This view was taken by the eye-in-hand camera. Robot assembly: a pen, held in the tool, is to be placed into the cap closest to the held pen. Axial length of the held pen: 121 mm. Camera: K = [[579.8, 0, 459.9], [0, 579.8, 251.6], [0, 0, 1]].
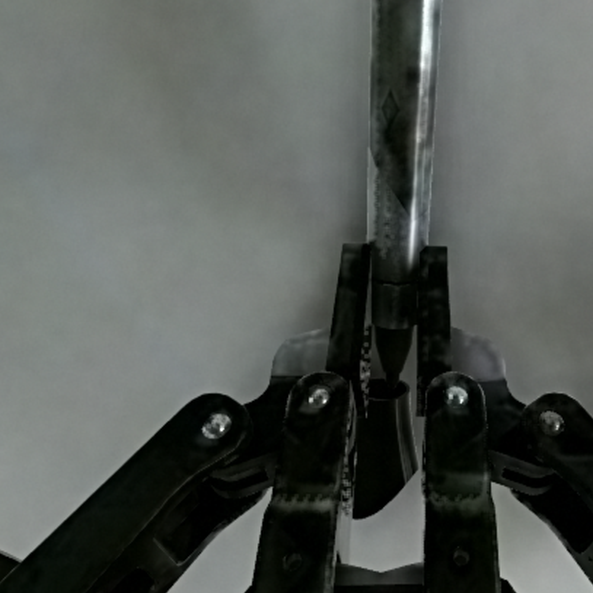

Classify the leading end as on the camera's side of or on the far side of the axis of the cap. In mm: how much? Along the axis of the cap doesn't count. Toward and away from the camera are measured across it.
Camera's side, 2.8 mm

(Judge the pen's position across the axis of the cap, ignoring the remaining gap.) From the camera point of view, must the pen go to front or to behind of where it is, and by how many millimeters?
To behind, 2.8 mm

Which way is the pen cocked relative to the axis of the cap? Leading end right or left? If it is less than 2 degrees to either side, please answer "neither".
neither

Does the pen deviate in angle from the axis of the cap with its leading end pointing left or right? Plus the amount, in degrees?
Right, 0.7 degrees

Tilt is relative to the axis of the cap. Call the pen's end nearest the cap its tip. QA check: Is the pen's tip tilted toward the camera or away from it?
The tip is tilted 10.6° away from the camera.
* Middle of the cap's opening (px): x=382, y=388
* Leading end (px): x=392, y=388
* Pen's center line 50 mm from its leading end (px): x=398, y=222
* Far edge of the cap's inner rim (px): x=383, y=378
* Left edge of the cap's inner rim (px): x=358, y=387
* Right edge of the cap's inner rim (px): x=406, y=388
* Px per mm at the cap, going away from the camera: 1.5
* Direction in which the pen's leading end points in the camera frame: [-0.08, 0.92, 0.38]
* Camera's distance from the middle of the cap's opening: 17.3 cm
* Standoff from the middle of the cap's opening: 1.4 mm
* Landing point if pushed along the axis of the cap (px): x=391, y=392
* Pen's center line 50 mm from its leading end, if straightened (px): x=400, y=213
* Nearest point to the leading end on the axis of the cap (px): x=383, y=384
